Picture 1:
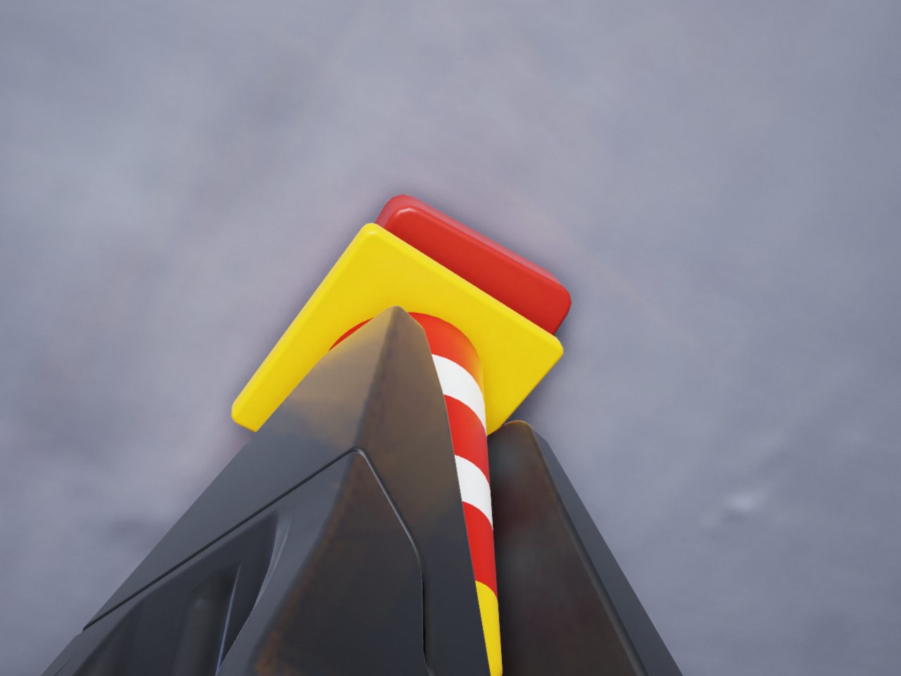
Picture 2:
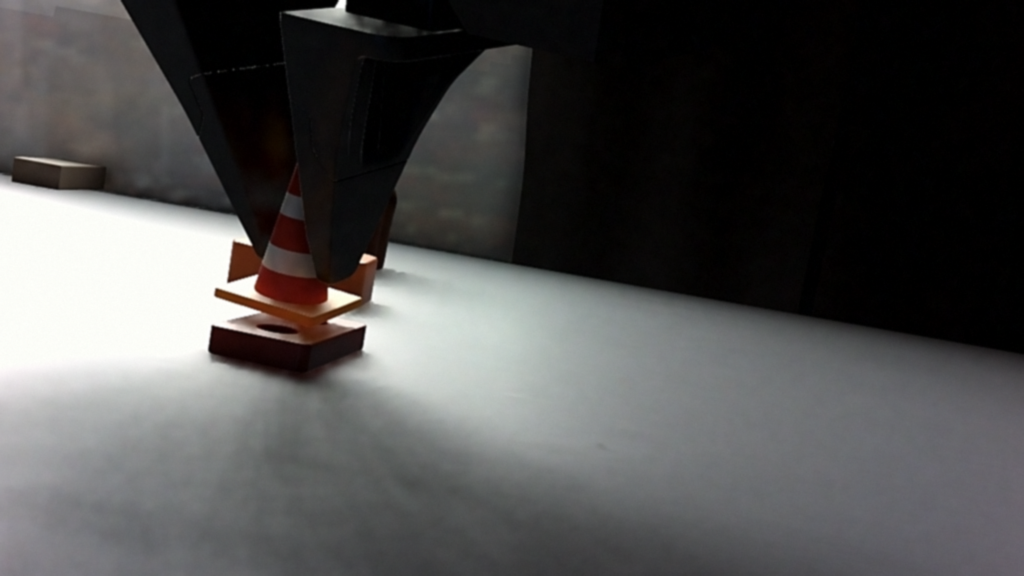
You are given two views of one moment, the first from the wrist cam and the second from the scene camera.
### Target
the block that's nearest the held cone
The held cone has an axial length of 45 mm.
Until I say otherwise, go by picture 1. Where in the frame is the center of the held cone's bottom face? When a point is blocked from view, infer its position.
[397, 373]
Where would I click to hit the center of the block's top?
[403, 397]
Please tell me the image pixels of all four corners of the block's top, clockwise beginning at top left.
[396, 199], [578, 295], [409, 564], [232, 498]
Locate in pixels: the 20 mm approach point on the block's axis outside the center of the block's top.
[427, 482]
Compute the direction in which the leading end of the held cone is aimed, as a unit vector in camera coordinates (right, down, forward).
[-0.17, -0.49, 0.85]
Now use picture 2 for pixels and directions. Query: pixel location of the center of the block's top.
[294, 324]
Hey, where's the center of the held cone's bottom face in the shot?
[289, 302]
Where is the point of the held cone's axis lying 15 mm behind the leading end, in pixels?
[299, 246]
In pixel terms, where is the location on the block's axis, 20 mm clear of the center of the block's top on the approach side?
[306, 246]
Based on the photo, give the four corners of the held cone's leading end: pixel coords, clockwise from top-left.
[211, 296], [270, 279], [362, 307], [311, 328]
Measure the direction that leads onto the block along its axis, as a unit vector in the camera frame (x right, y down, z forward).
[-0.17, 0.98, 0.11]
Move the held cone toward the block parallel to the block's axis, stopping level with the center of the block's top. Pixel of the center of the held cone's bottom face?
[287, 319]
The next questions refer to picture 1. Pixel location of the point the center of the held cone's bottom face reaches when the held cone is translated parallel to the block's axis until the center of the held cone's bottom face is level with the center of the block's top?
[393, 358]
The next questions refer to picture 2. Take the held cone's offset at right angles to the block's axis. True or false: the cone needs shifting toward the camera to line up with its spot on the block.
True
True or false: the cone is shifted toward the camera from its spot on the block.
False
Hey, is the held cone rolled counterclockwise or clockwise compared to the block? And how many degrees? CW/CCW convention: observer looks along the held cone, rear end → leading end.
6° clockwise
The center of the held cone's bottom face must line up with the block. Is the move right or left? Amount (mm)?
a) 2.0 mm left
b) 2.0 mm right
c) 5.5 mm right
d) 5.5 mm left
b
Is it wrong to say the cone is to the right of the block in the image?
Yes
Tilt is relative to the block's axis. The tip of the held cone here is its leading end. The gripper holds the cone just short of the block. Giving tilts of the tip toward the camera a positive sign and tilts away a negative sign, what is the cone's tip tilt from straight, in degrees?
-8°
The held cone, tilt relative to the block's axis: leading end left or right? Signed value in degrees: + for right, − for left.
-1
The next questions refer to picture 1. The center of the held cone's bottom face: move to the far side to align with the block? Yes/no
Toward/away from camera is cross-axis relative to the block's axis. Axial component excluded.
yes
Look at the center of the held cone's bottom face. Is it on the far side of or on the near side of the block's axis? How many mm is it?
5.6 mm to the near side
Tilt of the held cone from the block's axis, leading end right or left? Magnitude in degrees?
2° right
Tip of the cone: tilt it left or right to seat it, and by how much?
Left by 2°
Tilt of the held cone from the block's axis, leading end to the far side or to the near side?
near side
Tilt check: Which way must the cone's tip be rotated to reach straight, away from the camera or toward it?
The tip must be rotated 7° away from the camera.
